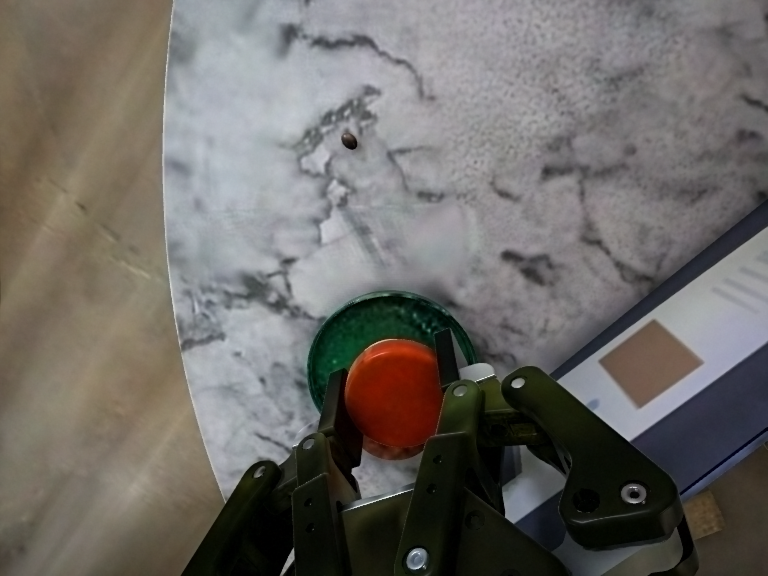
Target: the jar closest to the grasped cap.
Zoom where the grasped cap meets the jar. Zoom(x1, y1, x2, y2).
zoom(260, 246, 590, 576)
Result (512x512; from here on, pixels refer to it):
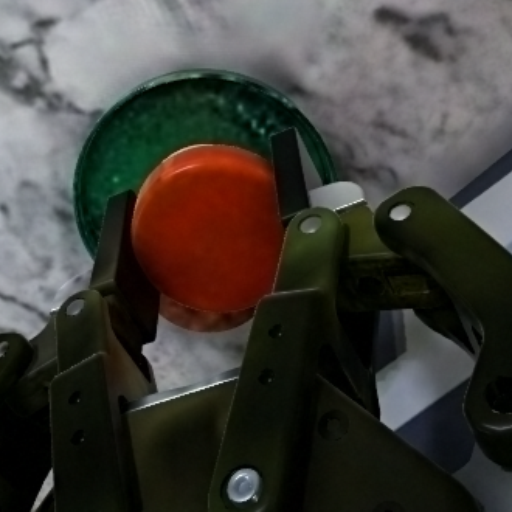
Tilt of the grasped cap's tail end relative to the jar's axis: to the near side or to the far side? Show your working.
If it were straight, the grasped cap would be seen about 25° from end-on
It's seen about 31° from end-on
Its tail end leans 31 - 25 = 6° to the far side, so its leading end points to the near side
Final answer: Far side
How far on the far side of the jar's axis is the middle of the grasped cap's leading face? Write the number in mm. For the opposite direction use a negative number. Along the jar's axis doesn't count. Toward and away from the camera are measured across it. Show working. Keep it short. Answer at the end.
Leading end at (217, 220), jar at (207, 269)
Gap along the axis ≈ 13.1 mm
Pushed straight on, it lands at (217, 200)
Its miss has a component of 70.3 px to the near side
Scale that way ≈ 3.3 px/mm
Offset = 70.3 / 3.3 = 21.3 mm
Final answer: -21.3
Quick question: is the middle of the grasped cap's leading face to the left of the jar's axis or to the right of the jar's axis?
Right
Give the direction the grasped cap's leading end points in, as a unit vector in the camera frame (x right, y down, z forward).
[0.07, -0.33, 0.94]
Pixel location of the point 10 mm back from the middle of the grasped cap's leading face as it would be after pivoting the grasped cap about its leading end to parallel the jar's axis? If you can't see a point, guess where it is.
(216, 237)
